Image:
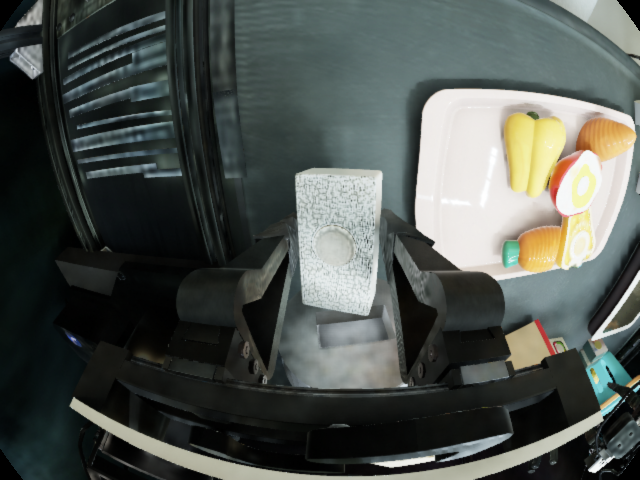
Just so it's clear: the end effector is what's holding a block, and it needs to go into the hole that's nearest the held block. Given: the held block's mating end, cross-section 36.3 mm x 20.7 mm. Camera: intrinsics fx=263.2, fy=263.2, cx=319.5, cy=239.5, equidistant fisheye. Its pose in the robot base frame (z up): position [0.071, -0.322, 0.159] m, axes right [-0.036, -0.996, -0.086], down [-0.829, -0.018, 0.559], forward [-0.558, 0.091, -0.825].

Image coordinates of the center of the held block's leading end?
[339, 299]
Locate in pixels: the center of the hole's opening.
[354, 325]
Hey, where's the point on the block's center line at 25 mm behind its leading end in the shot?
[340, 259]
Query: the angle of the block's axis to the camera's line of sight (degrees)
54
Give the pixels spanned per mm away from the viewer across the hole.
1.5
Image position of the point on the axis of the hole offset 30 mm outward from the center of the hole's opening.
[358, 285]
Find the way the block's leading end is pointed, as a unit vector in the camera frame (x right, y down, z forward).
[0.02, 0.92, 0.39]
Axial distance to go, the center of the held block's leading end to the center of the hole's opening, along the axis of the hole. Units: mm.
6.3 mm
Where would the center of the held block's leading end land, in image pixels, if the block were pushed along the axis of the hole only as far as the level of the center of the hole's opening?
[339, 307]
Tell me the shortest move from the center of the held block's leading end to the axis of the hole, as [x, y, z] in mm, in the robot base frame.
[0.0, -8.5, 12.7]
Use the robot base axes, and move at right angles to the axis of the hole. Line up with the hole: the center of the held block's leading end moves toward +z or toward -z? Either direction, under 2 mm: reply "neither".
+z
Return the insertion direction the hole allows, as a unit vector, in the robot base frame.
[-1.00, 0.00, 0.00]
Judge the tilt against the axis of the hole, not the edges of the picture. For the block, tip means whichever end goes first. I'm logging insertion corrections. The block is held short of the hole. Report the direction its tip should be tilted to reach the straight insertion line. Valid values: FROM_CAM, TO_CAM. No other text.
FROM_CAM
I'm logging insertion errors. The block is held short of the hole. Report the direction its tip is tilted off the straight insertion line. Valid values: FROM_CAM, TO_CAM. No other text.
TO_CAM
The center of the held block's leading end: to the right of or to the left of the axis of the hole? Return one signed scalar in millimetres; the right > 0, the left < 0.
-8.8
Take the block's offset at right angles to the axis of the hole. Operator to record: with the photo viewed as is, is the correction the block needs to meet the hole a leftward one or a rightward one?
Rightward
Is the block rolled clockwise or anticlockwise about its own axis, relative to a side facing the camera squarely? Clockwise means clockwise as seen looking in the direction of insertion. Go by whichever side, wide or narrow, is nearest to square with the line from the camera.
Clockwise
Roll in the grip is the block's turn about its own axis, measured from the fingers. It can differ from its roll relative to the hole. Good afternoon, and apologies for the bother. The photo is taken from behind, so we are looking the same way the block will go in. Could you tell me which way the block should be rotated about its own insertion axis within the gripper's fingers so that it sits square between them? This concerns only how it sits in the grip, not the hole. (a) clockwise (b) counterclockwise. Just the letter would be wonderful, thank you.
b
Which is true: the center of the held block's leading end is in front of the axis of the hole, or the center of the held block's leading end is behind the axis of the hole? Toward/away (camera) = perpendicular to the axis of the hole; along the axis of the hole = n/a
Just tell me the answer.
Behind
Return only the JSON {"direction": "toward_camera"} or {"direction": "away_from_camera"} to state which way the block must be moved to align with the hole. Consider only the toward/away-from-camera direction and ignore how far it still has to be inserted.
{"direction": "toward_camera"}
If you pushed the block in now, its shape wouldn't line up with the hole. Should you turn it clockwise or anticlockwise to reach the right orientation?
Turn it anticlockwise.
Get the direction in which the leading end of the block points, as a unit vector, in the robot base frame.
[-0.98, 0.00, 0.20]
